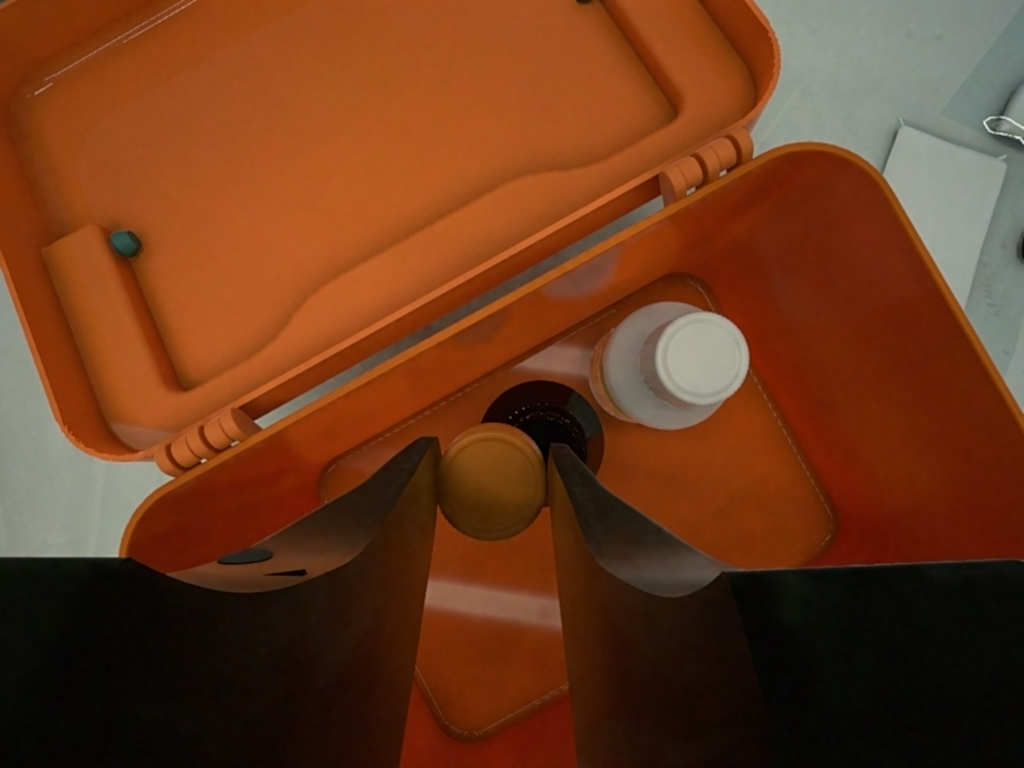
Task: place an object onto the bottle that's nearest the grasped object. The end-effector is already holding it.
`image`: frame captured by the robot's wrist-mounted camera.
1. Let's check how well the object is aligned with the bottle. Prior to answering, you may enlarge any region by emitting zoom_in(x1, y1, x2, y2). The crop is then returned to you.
zoom_in(370, 340, 670, 640)
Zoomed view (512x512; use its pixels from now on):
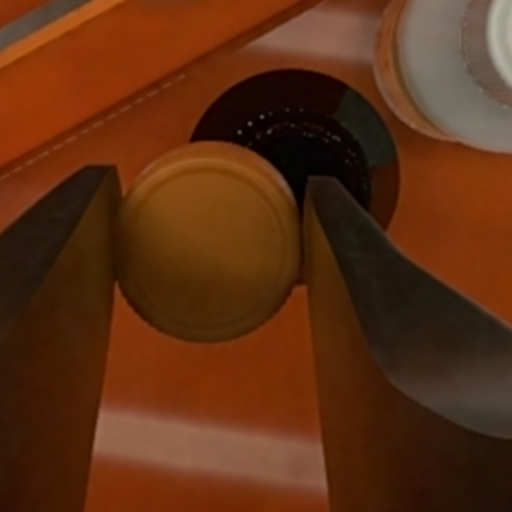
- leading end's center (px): [210, 231]
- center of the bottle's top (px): [296, 193]
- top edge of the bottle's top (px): [296, 123]
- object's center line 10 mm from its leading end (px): [207, 241]
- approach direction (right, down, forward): [0.03, 0.02, 1.00]
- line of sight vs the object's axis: 9°
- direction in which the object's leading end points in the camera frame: [0.01, 0.01, 1.00]

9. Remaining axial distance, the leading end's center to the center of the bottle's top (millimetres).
Unclear when looking along the axis: roughly 5 to 23 mm. A side view would settle it.
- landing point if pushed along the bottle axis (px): [214, 222]

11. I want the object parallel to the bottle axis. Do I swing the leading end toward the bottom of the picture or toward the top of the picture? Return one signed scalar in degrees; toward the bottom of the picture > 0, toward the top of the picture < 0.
1

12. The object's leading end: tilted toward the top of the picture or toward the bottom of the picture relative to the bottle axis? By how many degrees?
up, 1°

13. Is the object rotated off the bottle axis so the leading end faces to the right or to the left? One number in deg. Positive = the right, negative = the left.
-1

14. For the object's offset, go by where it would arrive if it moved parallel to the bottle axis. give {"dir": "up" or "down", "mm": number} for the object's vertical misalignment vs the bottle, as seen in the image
{"dir": "down", "mm": 5.1}

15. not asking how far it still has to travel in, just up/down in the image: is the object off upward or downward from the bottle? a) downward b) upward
a

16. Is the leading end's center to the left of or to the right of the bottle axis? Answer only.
left
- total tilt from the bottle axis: 1°
